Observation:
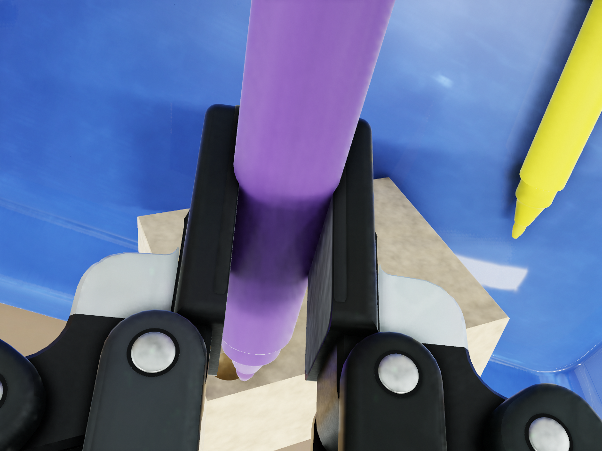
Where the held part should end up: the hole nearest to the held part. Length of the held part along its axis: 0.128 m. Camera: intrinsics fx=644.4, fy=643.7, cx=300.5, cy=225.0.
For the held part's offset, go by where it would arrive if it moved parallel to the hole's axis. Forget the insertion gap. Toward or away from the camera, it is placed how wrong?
Too much toward the camera

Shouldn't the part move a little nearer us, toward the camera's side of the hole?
No

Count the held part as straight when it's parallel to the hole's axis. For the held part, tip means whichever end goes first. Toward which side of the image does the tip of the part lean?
Left

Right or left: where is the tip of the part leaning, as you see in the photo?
left

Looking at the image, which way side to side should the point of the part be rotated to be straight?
Right

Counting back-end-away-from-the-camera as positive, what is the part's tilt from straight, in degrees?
-12 degrees

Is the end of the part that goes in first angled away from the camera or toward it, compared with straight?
away

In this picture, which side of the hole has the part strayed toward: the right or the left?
It has strayed toward the right.

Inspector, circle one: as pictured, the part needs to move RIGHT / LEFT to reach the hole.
Left

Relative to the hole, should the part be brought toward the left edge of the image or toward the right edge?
It should be brought toward the left edge.
